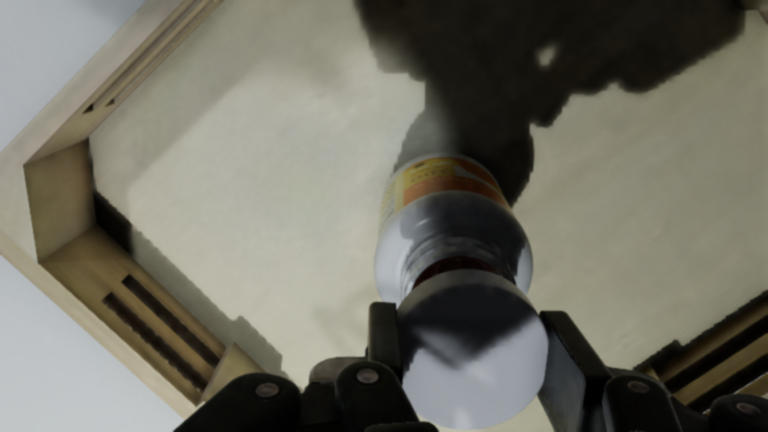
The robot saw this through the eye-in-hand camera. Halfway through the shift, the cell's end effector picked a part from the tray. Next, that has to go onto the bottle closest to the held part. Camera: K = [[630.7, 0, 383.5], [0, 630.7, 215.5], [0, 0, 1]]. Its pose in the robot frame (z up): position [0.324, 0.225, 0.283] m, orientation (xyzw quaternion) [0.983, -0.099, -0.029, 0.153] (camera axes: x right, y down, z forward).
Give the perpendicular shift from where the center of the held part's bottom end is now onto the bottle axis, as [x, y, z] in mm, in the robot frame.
[0.8, -4.1, 0.0]
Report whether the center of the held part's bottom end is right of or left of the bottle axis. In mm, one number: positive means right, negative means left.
-0.8
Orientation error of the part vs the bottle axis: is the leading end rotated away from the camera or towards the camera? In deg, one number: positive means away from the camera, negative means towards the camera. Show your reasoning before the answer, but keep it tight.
Leading end at [464, 340]
10 mm back along its center line: [470, 358]
If it were straight, that would be at [468, 360]
The difference has a component of 1.6 px towards the camera
At about 3.51 px/mm, that's 1.6 / 3.51 = 0.5 mm
Its tail end leans asin(0.5 / 10) = 3° that way, so its leading end points away from the camera
Answer: 3
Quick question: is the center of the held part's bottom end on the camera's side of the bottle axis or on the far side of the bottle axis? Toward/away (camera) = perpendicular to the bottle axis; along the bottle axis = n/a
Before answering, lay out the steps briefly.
Leading end at [464, 340], bottle at [459, 302]
Gap along the axis ≈ 31.3 mm
Pushed straight on, it lands at [454, 291]
Its miss has a component of 12.0 px towards the camera
Scale that way ≈ 2.9 px/mm
Offset = 12.0 / 2.9 = 4.1 mm
Answer: Camera's side
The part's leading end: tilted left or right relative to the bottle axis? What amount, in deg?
Left, 3°
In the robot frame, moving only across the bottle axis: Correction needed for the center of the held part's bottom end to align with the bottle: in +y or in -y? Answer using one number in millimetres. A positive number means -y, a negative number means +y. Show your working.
Move right ≈ 0.8 mm, along [1.00, 0.00, 0.00]
Move away from the camera ≈ 4.1 mm, along [0.00, -1.00, 0.00]
y: 0.8 × 0.0 + 4.1 × -1.0 = -4.1 mm
Answer: 4.1
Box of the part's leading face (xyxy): [388, 268, 539, 408]
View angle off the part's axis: 27°
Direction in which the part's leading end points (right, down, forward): [-0.02, -0.25, 0.97]
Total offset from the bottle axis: 4.2 mm
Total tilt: 4°
